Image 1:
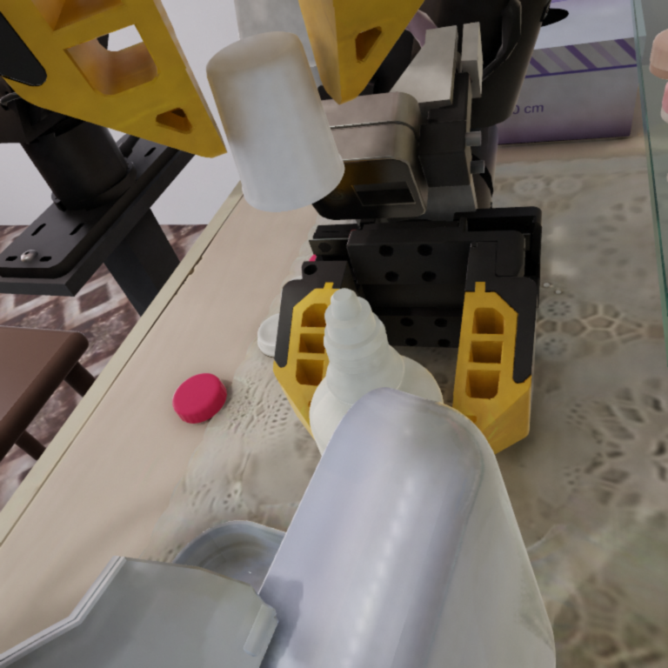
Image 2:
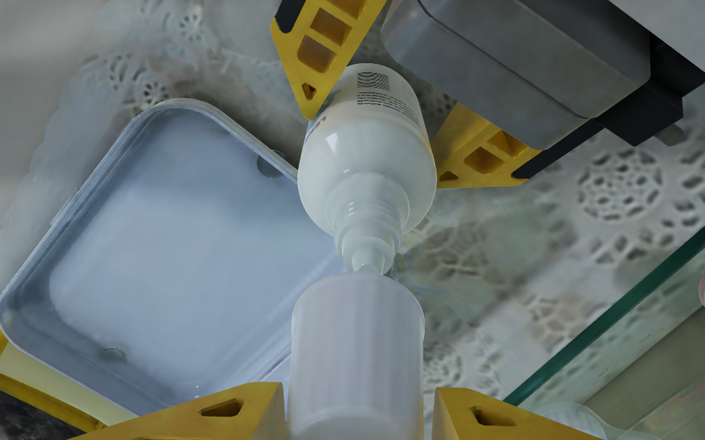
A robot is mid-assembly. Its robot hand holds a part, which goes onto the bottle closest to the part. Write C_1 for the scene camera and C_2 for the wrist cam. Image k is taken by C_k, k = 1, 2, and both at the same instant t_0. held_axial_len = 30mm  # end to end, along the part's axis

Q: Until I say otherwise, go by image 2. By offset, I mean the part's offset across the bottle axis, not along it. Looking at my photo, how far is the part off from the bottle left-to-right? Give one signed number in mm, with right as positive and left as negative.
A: -2.0 mm
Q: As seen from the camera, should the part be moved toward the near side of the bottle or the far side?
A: far
